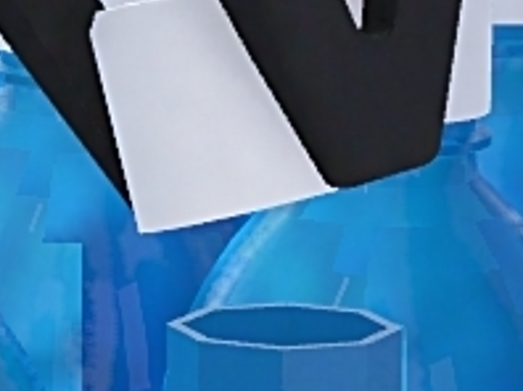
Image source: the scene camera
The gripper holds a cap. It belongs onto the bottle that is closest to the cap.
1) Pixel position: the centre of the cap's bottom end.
(276, 198)
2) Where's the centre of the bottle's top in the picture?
(285, 325)
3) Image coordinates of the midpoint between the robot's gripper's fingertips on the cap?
(288, 195)
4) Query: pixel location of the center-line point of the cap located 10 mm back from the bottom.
(254, 107)
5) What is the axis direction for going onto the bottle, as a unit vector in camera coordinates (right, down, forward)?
[-0.02, 0.97, 0.23]
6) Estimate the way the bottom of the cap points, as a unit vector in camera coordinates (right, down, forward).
[0.24, 0.97, 0.10]
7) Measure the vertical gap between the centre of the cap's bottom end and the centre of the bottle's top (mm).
14.3
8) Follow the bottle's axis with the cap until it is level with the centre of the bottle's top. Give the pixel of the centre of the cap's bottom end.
(274, 328)
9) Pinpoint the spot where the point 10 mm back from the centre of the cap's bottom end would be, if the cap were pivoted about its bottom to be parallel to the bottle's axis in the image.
(278, 106)
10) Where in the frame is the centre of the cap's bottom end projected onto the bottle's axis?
(287, 195)
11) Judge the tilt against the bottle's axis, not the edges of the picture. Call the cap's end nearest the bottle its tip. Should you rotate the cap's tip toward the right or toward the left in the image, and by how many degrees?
Toward the left, 15°
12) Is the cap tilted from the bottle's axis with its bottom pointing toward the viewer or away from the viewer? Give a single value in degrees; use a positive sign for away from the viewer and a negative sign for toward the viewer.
-7
